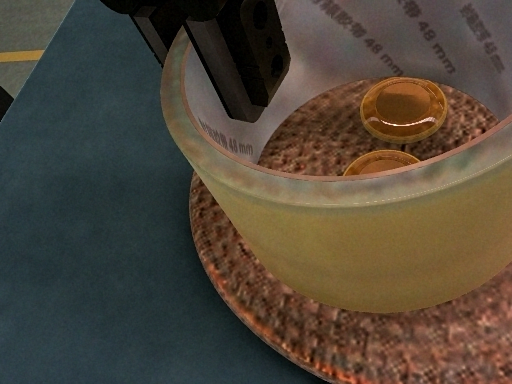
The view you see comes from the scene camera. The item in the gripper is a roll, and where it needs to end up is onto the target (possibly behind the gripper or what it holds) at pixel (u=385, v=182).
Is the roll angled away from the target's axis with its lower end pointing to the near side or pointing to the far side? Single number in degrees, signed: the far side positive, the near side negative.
-3

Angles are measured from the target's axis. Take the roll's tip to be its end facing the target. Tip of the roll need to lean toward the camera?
No

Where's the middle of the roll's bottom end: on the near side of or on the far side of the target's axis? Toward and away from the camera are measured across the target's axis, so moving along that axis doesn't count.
Near side

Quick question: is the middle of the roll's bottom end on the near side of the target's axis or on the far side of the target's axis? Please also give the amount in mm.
Near side, 2.4 mm

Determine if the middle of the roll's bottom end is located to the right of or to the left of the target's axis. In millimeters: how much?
Left, 3.1 mm

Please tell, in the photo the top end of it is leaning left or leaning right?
left

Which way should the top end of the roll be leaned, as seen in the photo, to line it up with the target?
Right

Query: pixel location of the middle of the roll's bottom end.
(374, 168)

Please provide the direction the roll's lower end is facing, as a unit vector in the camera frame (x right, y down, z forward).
[0.30, 0.54, 0.79]

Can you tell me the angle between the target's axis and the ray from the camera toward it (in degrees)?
31 degrees

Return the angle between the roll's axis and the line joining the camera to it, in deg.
36 degrees

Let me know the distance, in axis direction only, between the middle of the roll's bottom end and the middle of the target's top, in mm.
12.4 mm

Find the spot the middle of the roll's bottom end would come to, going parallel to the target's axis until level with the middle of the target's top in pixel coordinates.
(375, 189)

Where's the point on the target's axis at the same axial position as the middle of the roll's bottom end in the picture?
(384, 161)
